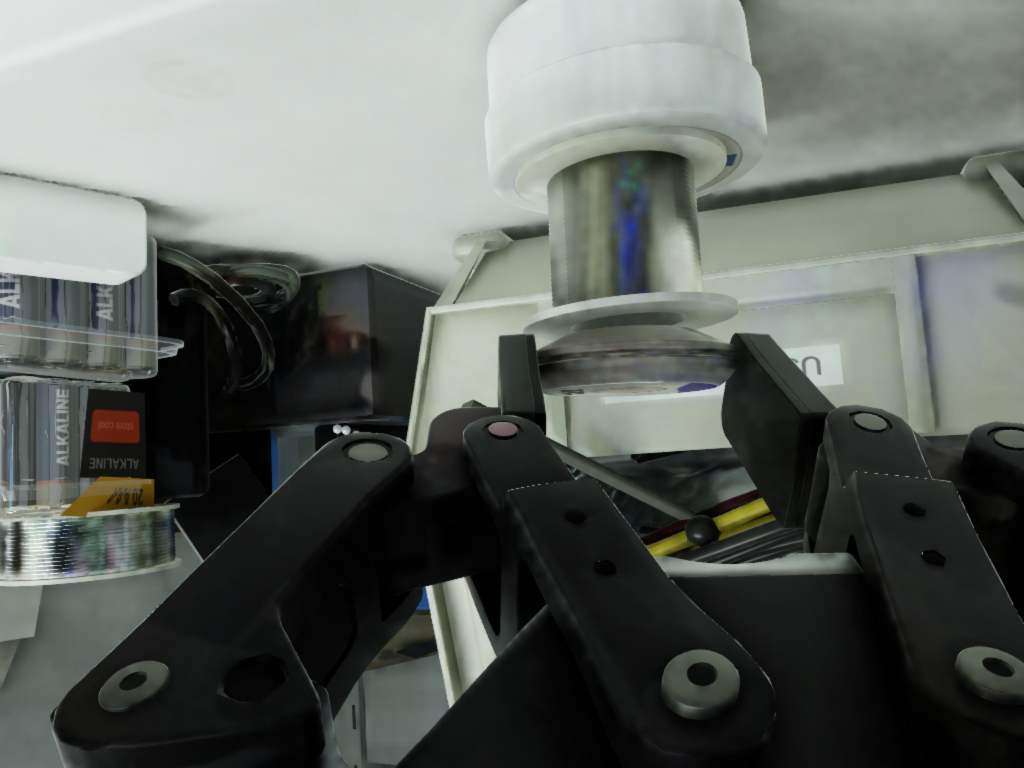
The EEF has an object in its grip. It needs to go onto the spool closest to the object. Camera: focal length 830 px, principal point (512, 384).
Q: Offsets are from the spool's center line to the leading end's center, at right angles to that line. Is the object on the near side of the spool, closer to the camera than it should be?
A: No

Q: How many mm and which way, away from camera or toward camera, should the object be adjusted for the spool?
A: 3 mm toward the camera.

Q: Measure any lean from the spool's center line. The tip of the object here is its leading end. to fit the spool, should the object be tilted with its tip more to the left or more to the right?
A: left

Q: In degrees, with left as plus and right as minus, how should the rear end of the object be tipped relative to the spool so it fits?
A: -1.8°
